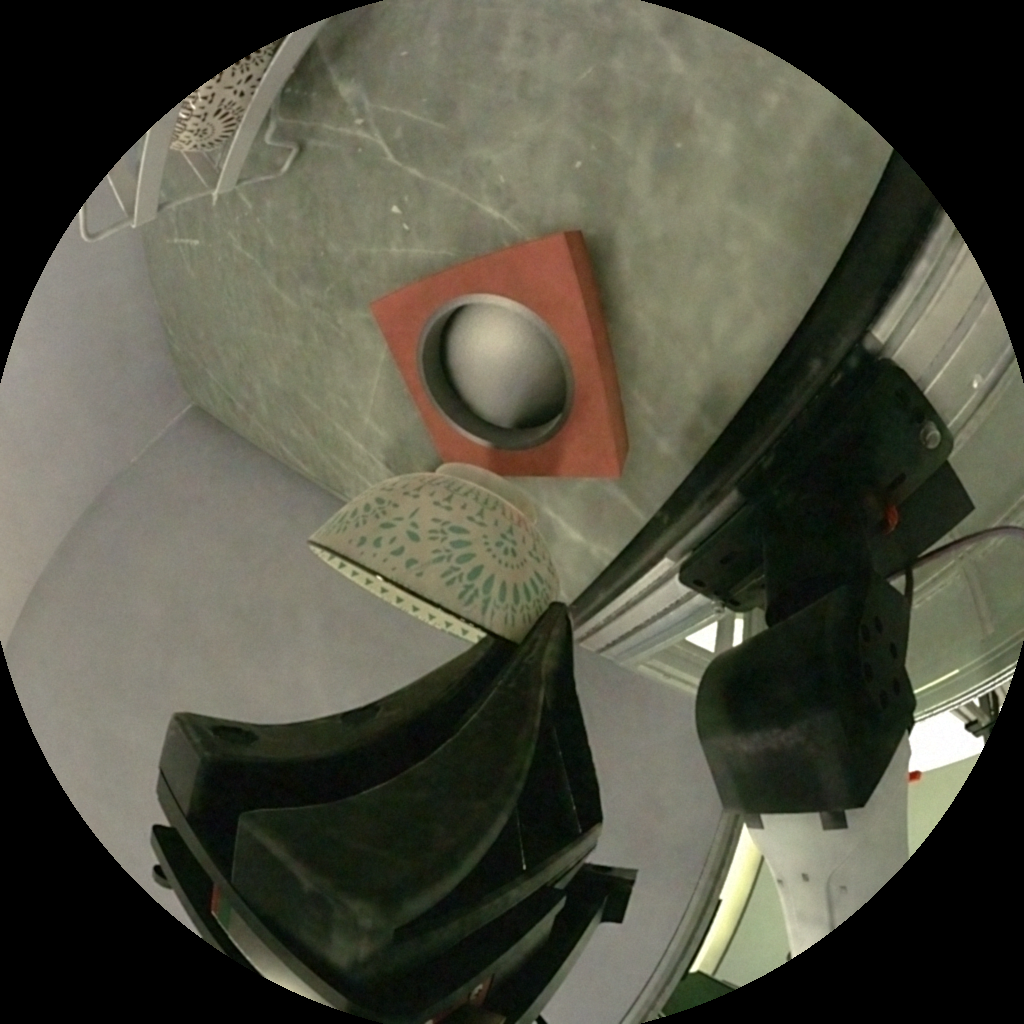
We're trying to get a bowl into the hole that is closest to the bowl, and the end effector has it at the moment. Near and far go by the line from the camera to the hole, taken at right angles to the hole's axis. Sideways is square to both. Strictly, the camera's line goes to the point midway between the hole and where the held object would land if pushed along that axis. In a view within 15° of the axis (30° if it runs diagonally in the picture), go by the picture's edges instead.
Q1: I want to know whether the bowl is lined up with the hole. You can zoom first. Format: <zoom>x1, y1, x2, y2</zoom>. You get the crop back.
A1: <zoom>260, 190, 700, 630</zoom>
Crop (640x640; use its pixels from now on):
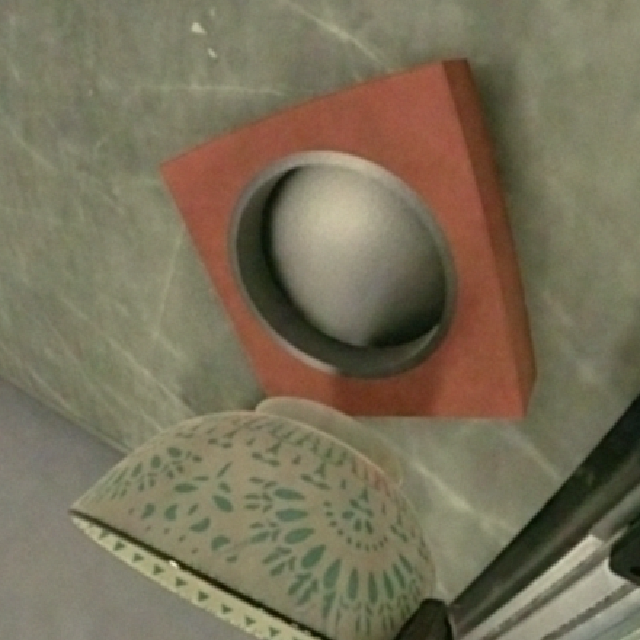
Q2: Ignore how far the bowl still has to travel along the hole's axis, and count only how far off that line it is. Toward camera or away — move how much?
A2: 24.1 mm toward the camera.
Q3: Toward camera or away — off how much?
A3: 24.1 mm away from the camera.
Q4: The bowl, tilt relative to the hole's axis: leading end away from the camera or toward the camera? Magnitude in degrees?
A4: toward, 12 degrees
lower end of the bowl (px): (328, 447)
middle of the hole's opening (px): (332, 275)
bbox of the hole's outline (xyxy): [236, 163, 445, 370]
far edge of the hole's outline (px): (286, 341)
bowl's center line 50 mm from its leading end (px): (258, 583)
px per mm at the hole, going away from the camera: 2.3
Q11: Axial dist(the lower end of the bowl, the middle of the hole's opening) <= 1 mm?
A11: no
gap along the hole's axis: 41.0 mm
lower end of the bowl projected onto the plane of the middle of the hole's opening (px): (376, 376)
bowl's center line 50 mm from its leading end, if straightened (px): (249, 566)
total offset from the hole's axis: 43.0 mm
